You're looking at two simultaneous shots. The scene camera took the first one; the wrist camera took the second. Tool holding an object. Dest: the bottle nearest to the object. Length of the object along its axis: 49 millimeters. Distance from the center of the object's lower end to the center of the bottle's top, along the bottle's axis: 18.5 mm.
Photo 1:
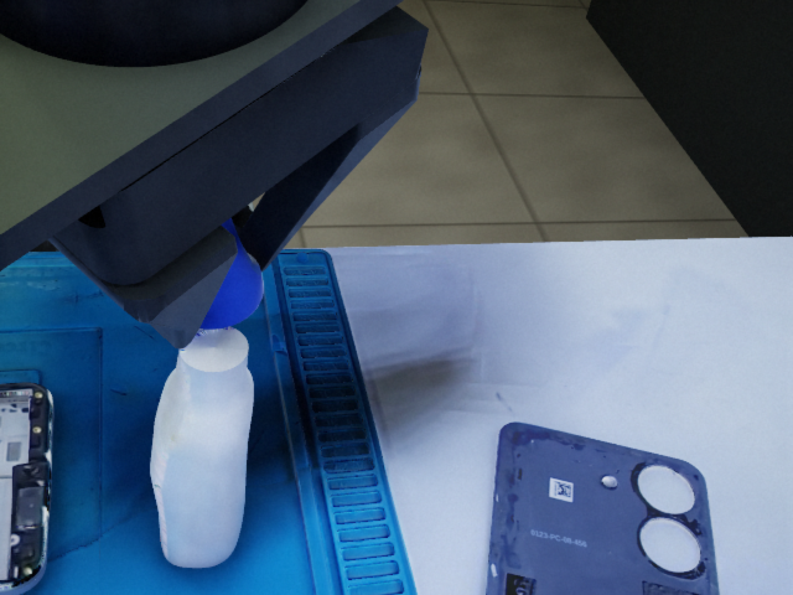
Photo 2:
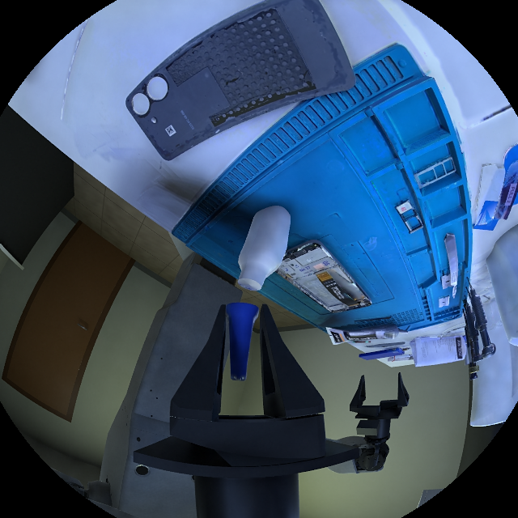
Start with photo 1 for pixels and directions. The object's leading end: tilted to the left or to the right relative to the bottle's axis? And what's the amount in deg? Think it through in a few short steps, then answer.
Leading end at (218, 295)
10 mm back along its center line: (211, 267)
If it were straight, that would be at (219, 264)
The difference has a component of 7.3 px to the left
At about 4.32 px/mm, that's 7.3 / 4.32 = 1.7 mm
Its back end leans asin(1.7 / 10) = 10° that way, so its leading end points to the right
So: Right, 10°
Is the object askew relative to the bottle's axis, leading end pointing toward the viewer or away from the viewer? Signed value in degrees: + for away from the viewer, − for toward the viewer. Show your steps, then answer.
If it were straight, the object would be seen about 47° from end-on
It's seen about 43° from end-on
Its back end leans 47 - 43 = 4° toward the viewer, so its leading end points away from the viewer
So: 4
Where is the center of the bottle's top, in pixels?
(214, 347)
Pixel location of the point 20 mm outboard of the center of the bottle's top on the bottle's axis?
(216, 291)
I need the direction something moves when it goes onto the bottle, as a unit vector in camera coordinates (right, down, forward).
[-0.16, 0.73, 0.67]
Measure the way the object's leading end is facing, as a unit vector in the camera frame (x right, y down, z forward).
[0.00, 0.66, 0.75]
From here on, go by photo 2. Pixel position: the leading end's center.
(242, 307)
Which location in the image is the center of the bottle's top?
(249, 284)
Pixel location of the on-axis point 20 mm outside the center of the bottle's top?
(242, 309)
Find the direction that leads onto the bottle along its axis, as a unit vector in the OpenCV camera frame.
[0.22, -0.79, 0.57]
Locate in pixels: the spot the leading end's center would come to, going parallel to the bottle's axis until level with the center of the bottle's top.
(249, 284)
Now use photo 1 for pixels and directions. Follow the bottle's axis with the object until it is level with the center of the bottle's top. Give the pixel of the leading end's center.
(216, 347)
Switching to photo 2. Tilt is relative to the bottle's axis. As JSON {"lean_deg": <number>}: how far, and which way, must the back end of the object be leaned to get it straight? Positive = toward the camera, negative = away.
{"lean_deg": 2}
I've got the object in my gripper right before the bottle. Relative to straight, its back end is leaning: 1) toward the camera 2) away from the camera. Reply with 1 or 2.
2
